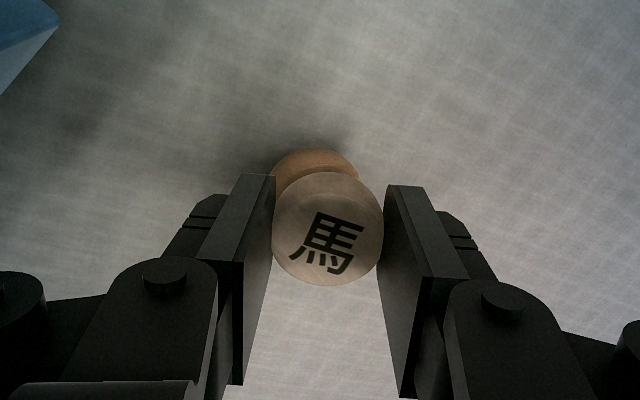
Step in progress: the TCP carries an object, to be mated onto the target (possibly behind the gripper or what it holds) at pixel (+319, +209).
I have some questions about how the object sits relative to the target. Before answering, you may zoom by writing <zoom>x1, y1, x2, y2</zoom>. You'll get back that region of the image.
<zoom>250, 100, 450, 300</zoom>
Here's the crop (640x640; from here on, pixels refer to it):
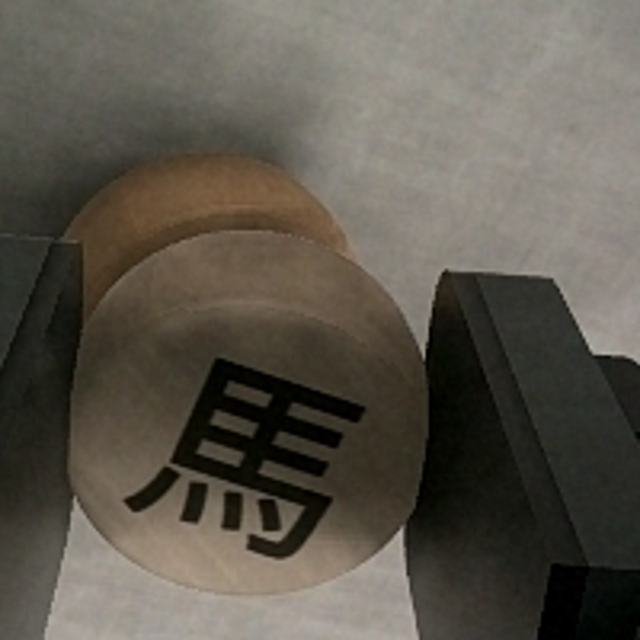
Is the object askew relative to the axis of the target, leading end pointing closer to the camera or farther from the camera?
farther
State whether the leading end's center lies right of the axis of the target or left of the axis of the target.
right
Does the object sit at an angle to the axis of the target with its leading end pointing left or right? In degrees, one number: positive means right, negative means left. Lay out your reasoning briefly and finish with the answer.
Leading end at (248, 375)
10 mm back along its center line: (245, 458)
If it were straight, that would be at (284, 460)
The difference has a component of 35.1 px left
At about 15.13 px/mm, that's 35.1 / 15.13 = 2.3 mm
Its tail end leans asin(2.3 / 10) = 13° that way, so its leading end points right
Answer: 13
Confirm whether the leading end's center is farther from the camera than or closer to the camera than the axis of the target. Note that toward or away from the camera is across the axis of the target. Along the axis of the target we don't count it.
closer
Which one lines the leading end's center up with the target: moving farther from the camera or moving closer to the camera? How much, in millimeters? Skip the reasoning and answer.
farther, 2.4 mm
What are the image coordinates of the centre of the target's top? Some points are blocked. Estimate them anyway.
(221, 350)
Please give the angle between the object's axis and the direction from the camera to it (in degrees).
33°
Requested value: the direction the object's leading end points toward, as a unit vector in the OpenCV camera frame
[0.03, -0.51, 0.86]
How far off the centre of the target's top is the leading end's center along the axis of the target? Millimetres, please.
7.4 mm
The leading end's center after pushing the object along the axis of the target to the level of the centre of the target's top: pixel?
(225, 320)
